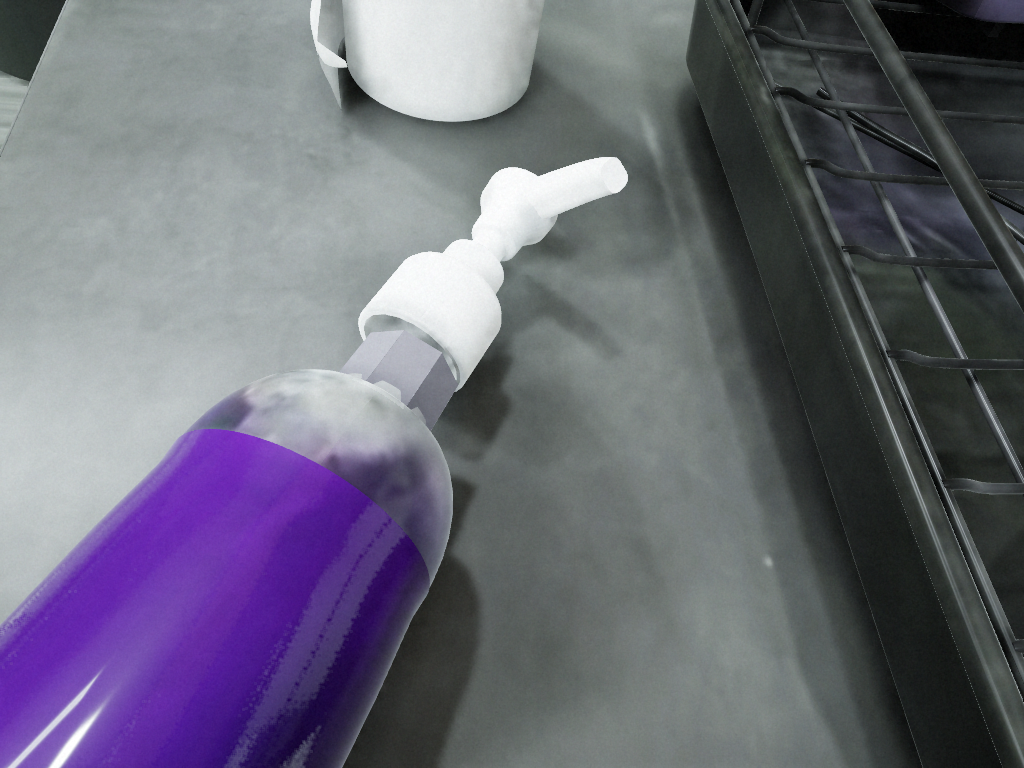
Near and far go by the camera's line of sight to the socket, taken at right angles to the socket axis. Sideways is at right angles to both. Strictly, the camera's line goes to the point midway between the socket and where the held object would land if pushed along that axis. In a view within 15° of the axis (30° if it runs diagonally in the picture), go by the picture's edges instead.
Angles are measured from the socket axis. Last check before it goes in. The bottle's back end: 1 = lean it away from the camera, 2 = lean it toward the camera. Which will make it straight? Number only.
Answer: 1

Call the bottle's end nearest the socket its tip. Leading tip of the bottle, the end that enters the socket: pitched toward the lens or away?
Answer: Away

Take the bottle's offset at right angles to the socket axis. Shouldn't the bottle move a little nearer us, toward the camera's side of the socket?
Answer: No

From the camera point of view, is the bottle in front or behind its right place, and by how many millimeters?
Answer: In front, 5.4 mm

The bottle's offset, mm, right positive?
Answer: 2.0 mm

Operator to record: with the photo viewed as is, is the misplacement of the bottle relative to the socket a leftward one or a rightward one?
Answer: Rightward
